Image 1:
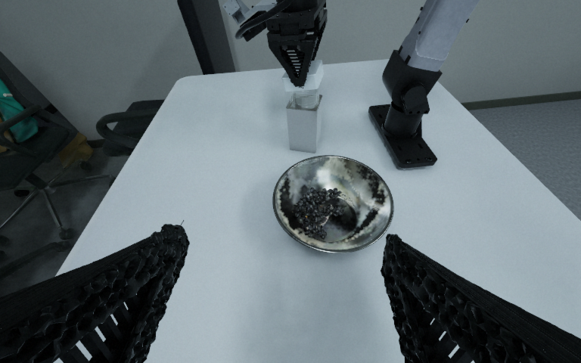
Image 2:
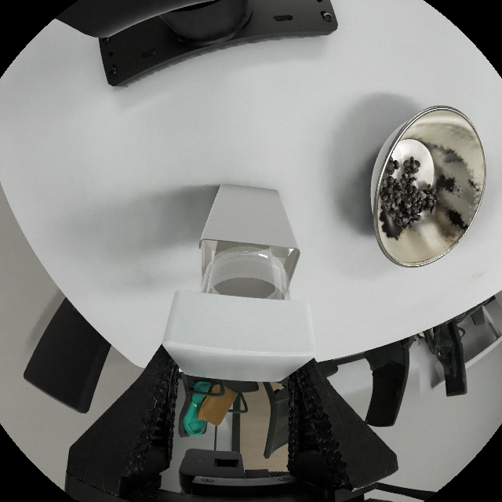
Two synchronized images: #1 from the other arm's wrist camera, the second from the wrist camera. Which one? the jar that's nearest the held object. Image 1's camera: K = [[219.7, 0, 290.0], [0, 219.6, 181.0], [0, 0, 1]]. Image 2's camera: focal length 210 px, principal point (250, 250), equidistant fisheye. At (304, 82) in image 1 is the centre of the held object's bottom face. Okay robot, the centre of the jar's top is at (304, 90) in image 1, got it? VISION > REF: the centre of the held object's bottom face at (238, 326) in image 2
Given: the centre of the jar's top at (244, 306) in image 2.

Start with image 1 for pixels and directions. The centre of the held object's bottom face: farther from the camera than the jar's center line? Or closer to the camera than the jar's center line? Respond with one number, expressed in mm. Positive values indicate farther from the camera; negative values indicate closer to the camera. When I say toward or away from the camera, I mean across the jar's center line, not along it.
+3.4

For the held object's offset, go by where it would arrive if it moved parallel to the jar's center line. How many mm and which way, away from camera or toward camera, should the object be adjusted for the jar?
3.4 mm toward the camera.

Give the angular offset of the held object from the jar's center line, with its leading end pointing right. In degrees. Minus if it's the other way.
+9

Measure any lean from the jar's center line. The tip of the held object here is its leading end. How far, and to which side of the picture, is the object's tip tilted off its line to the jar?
9° to the right

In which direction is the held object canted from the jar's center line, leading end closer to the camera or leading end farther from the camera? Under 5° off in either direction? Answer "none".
none

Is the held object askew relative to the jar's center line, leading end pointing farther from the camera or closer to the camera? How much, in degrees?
3° closer

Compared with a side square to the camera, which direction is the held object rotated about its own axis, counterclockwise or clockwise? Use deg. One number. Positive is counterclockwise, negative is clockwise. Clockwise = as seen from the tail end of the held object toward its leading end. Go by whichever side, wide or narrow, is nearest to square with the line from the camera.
-17
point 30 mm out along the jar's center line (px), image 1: (304, 74)
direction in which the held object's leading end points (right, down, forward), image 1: [0.22, 0.67, 0.71]
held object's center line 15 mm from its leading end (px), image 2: (236, 353)
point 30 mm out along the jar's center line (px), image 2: (244, 354)
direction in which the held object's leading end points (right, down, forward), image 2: [0.02, -0.71, 0.71]
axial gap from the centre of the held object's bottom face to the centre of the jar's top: 13.5 mm
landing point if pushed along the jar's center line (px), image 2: (238, 306)
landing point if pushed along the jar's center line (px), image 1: (304, 89)
